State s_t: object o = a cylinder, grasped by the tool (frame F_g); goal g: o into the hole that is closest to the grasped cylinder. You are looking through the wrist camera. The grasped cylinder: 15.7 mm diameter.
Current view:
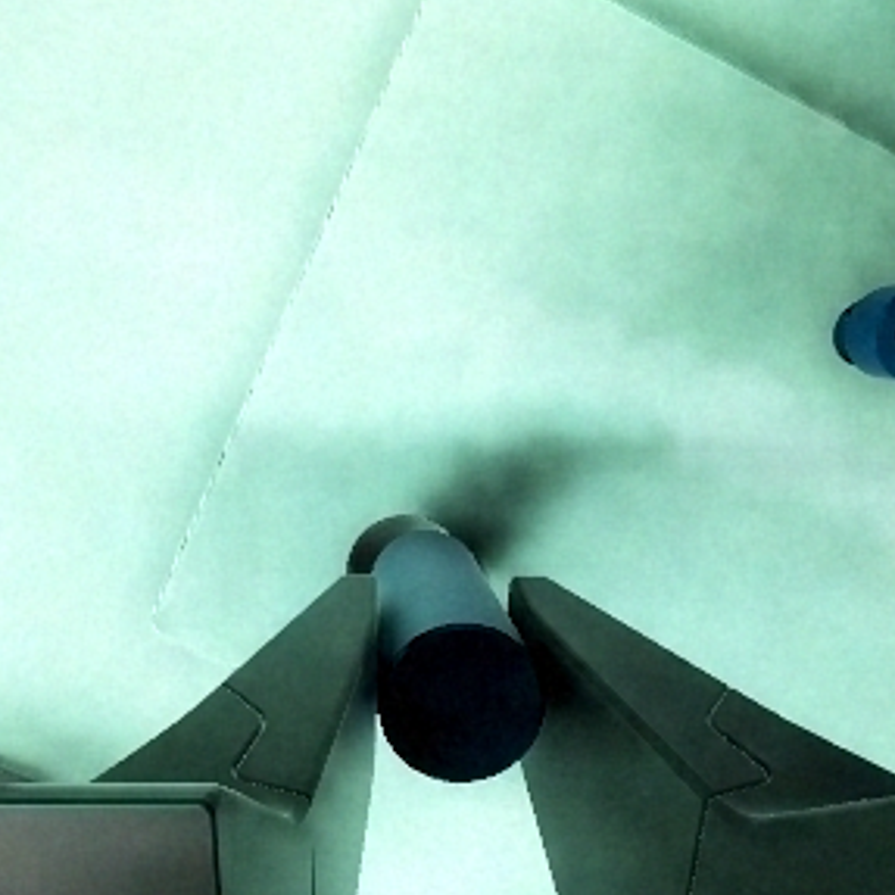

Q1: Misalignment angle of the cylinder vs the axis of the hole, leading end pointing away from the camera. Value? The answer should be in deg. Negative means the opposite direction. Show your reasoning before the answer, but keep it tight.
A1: Leading end at (425, 583)
30 mm back along its center line: (444, 645)
If it were straight, that would be at (446, 658)
The difference has a component of 12.8 px closer to the camera
At about 8.38 px/mm, that's 12.8 / 8.38 = 1.5 mm
Its rear end leans asin(1.5 / 30) = 3° that way, so its leading end points farther from the camera
Answer: 3
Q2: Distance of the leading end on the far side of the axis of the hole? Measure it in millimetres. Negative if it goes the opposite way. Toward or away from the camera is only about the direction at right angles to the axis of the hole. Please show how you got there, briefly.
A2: Leading end at (425, 583), hole at (404, 571)
Gap along the axis ≈ 3.3 mm
Pushed straight in, it lands at (423, 576)
Its miss has a component of 9.8 px farther from the camera
Scale that way ≈ 6.57 px/mm
Offset = 9.8 / 6.57 = 1.5 mm
Answer: 1.5
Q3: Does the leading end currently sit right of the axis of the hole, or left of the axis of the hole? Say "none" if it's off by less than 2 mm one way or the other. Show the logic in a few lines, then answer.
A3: Leading end at (425, 583), hole at (404, 571)
Gap along the axis ≈ 3.3 mm
Pushed straight in, it lands at (423, 576)
Its miss has a component of 16.9 px right
Scale that way ≈ 6.83 px/mm
Offset = 16.9 / 6.83 = 2.5 mm
Answer: Right
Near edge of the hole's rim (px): (391, 516)
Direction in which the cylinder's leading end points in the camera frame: [-0.02, -0.17, 0.99]
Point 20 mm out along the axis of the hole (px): (414, 614)
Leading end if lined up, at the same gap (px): (406, 577)
